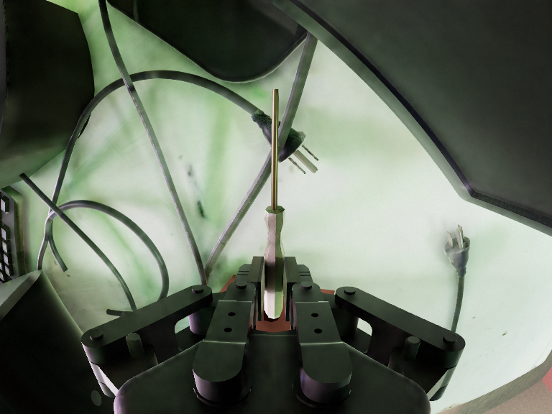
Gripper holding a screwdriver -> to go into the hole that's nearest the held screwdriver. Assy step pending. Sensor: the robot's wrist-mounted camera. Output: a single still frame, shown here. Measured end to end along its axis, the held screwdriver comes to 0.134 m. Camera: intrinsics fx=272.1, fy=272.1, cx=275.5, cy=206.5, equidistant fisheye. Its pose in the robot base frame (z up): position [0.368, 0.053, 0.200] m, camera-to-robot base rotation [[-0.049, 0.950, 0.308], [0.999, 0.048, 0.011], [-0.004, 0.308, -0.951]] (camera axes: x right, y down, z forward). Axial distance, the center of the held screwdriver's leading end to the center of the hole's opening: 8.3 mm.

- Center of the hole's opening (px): (270, 315)
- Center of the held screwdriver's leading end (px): (273, 312)
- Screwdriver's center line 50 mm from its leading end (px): (273, 251)
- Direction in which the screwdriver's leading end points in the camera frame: [-0.01, 0.90, 0.43]
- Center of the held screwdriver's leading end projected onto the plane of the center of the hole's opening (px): (273, 321)
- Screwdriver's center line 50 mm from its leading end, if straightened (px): (273, 245)
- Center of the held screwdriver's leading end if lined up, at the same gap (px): (270, 306)

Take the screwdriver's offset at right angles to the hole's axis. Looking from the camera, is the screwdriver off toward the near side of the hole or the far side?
Near side

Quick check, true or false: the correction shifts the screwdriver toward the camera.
False

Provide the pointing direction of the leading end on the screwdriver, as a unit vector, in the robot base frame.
[0.99, 0.04, -0.14]

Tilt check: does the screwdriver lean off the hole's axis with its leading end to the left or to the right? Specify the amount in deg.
0°

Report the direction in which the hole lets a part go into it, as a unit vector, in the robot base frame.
[1.00, 0.04, 0.00]

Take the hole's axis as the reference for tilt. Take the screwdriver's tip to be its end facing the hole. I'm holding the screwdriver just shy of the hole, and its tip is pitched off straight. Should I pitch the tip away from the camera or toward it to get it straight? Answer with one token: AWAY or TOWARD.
TOWARD

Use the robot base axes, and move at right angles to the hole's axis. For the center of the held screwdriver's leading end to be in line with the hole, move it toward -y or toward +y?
-y
